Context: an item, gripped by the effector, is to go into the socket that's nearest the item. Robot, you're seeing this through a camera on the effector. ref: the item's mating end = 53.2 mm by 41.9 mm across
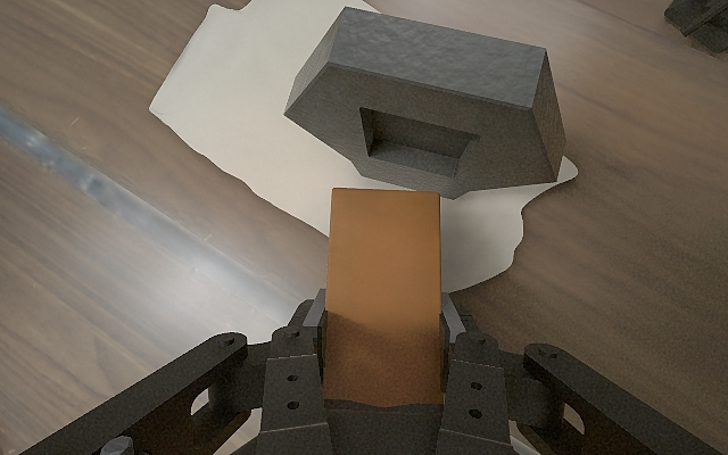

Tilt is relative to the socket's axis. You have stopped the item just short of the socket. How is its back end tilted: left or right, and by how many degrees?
Right, 12°
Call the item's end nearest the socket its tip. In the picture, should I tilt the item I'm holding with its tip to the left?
No
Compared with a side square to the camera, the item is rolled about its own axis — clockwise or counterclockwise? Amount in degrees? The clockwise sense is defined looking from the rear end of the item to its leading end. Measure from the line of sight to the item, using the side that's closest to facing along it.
0°
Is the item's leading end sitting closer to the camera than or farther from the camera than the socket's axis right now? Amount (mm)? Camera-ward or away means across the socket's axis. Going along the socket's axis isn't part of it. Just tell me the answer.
Farther, 14.5 mm
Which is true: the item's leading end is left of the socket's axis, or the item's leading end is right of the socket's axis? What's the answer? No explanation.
Left
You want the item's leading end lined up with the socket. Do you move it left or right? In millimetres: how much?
Right, 5.3 mm
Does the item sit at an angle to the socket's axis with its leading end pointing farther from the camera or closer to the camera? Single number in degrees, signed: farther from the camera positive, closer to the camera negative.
7
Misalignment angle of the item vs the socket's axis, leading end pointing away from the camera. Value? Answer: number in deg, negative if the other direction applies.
7
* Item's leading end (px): [384, 207]
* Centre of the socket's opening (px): [414, 148]
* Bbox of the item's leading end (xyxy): [331, 185, 440, 224]
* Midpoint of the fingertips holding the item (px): [382, 317]
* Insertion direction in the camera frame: [0.27, -0.96, 0.11]
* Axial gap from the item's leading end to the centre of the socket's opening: 25.2 mm
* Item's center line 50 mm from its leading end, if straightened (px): [354, 316]
